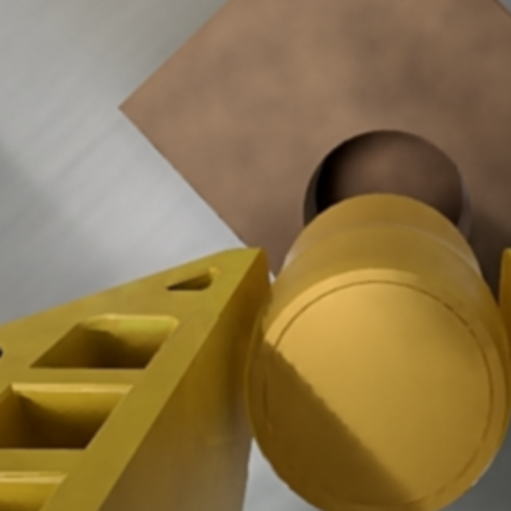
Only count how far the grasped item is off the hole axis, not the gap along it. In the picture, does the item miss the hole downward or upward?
It misses downward in the picture.
